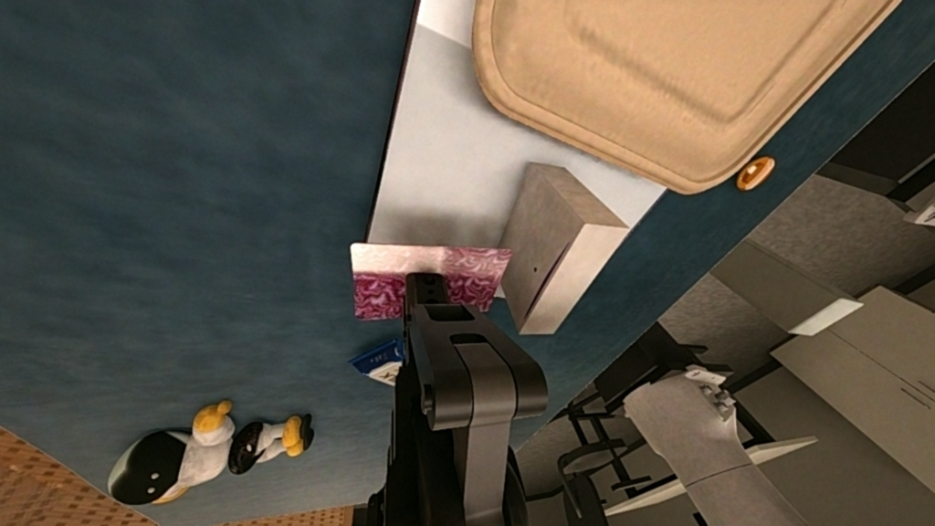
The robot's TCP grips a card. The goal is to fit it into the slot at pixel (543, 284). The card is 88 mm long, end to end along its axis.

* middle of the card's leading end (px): (499, 282)
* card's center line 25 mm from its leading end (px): (462, 283)
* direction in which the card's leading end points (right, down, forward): [0.96, 0.02, 0.29]
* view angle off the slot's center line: 58 deg
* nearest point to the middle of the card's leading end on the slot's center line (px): (513, 283)
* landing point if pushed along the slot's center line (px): (526, 283)
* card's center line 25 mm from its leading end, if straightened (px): (462, 281)
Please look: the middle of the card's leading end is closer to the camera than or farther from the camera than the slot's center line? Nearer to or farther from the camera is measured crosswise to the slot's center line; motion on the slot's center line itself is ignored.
farther
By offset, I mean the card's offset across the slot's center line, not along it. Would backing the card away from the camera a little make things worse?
Yes
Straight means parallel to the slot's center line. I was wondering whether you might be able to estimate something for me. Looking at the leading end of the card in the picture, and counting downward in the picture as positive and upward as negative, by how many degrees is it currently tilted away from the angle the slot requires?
-2°
